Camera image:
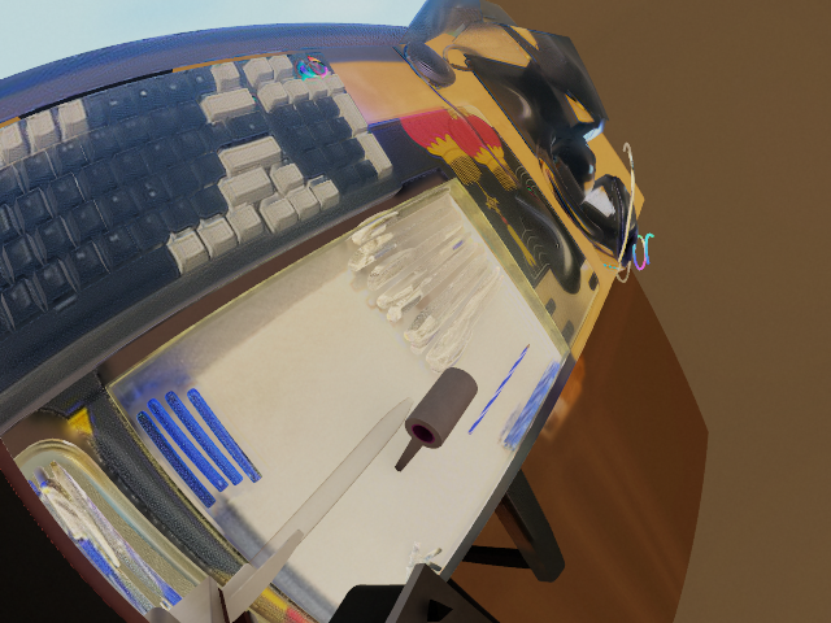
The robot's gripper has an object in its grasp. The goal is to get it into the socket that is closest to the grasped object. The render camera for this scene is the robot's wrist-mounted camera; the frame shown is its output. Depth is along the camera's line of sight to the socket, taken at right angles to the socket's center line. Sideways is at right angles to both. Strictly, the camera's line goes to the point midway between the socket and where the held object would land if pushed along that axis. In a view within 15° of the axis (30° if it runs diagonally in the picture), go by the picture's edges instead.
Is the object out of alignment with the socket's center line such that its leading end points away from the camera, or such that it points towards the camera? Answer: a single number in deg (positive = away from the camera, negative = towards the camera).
4

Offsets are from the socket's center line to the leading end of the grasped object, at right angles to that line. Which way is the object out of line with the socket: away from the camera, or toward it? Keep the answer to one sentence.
It is out of line toward the camera.

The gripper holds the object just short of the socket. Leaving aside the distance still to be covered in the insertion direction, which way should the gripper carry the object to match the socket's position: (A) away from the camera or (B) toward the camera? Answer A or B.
A

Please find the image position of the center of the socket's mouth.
(422, 433)

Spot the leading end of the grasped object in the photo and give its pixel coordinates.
(410, 400)

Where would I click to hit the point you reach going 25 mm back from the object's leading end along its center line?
(379, 436)

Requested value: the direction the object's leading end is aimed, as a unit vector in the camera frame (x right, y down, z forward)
[0.51, -0.47, 0.72]

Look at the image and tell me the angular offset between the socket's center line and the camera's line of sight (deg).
60

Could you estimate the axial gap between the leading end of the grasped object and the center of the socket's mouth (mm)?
2

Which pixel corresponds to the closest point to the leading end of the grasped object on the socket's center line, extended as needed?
(421, 436)

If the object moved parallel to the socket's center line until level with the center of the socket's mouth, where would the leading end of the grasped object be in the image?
(412, 397)
